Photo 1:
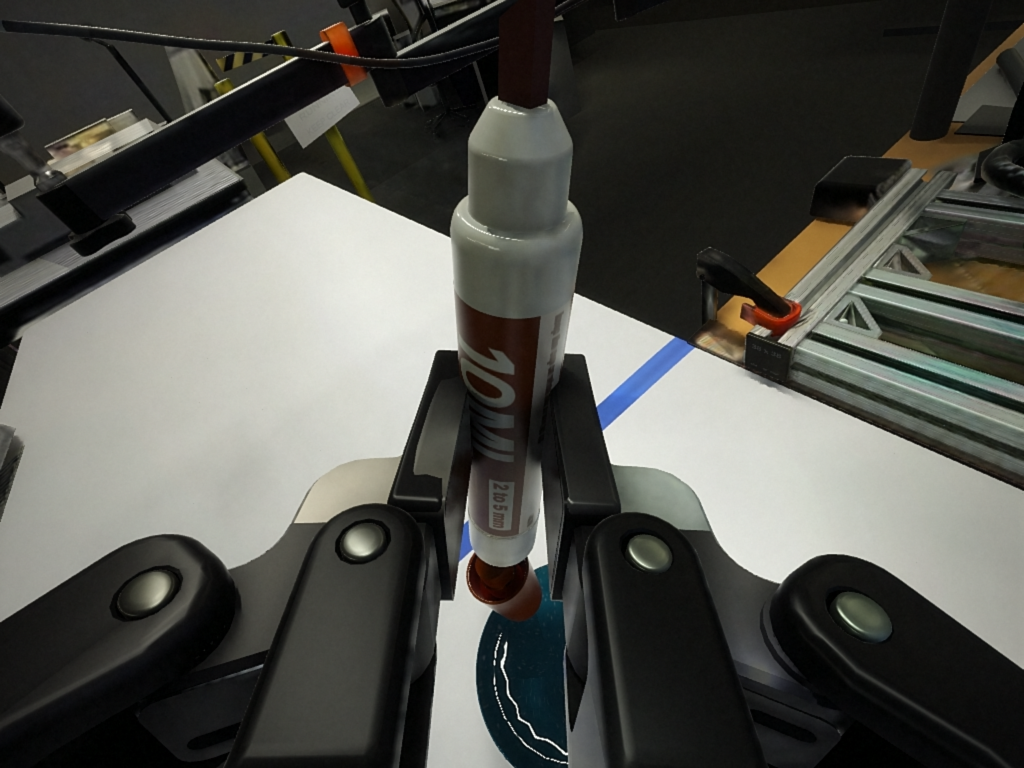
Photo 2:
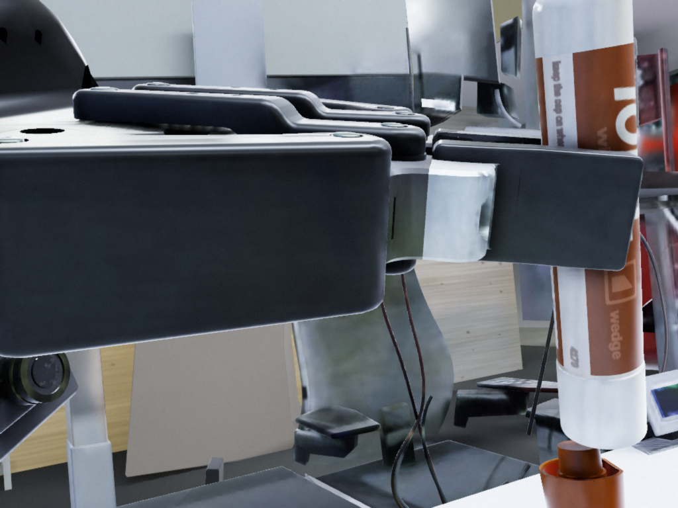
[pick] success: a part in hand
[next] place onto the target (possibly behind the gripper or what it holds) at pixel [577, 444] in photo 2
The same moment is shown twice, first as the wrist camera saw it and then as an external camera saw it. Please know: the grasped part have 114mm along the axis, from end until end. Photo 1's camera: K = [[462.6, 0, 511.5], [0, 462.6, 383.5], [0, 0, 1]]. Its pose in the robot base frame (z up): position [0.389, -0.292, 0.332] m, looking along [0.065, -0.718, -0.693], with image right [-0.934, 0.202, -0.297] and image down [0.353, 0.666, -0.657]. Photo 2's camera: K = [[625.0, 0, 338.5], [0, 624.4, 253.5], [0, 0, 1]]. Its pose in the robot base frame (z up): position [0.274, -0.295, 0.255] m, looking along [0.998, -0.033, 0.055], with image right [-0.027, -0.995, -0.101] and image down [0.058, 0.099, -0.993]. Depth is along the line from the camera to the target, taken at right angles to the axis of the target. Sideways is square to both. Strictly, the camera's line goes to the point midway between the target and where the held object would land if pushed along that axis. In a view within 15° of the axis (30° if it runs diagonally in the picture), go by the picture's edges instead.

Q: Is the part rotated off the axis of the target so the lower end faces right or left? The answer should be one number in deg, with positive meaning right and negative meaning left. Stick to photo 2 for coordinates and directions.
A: -3
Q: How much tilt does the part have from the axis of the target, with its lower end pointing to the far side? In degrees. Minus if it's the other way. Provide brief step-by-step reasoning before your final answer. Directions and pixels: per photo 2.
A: If it were straight, the part would be seen about 76° from end-on
It's seen about 58° from end-on
Its rear end leans 76 - 58 = 18° to the near side, so its lower end points to the far side
So: 18
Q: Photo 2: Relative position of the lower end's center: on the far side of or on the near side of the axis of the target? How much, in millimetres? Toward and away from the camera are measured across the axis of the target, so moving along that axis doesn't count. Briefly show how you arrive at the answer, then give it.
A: Photo 2: lower end at [602, 426], target at [577, 444]
Photo 1: lower end at [502, 534], target at [490, 562]
Let g be the gap along the axis, d the offset away from photo 2's camera, and s the offset to the right in photo 2
s ≈ 5.8 mm
In photo 2 it looks 3.8 mm out along the axis: 0.97 g + 0.26 d = 3.8
In photo 1 it looks 7.0 mm across the axis (right is positive): -0.65 d + 0.76 s = 7.0
Solving: g = 5.0 mm, d = -4.0 mm
So: near side, 4.0 mm
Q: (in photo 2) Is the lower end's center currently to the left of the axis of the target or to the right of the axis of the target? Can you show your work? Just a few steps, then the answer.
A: Lower end at [602, 426], target at [577, 444]
Gap along the axis ≈ 5.1 mm
Pushed straight on, it lands at [605, 449]
Its miss has a component of 27.1 px right
Scale that way ≈ 4.69 px/mm
Offset = 27.1 / 4.69 = 5.8 mm
So: right
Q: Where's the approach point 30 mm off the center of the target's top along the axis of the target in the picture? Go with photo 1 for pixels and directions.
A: [447, 511]
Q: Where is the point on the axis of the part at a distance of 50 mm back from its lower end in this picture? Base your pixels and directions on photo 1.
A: [508, 418]
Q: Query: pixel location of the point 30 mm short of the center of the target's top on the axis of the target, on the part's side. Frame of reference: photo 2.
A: [562, 316]
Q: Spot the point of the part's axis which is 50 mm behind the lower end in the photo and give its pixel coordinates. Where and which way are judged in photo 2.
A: [591, 211]
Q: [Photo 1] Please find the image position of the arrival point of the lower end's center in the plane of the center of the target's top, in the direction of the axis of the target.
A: [508, 542]
